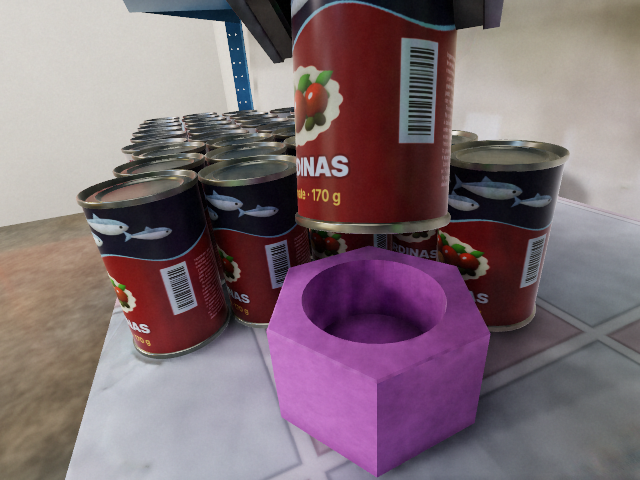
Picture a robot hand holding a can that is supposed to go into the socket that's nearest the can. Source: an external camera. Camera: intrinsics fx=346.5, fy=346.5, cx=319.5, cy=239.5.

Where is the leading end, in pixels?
[370, 219]
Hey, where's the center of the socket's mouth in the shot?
[371, 294]
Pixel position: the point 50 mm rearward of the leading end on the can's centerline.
[371, 72]
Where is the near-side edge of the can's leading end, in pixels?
[370, 234]
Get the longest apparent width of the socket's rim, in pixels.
145 px
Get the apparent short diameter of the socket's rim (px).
84 px
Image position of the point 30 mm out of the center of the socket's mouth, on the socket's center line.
[371, 226]
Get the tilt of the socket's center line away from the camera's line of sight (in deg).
55 degrees
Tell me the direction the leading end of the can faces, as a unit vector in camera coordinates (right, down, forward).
[0.02, 0.98, 0.21]
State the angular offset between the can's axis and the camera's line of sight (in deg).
81 degrees
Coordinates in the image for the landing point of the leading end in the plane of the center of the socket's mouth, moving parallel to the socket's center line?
[371, 294]
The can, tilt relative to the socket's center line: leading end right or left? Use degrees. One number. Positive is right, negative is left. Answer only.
-1
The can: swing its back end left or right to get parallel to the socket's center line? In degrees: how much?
Left, 1 degree
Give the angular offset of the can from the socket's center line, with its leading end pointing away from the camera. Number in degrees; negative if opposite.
-14
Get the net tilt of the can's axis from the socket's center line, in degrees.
14 degrees
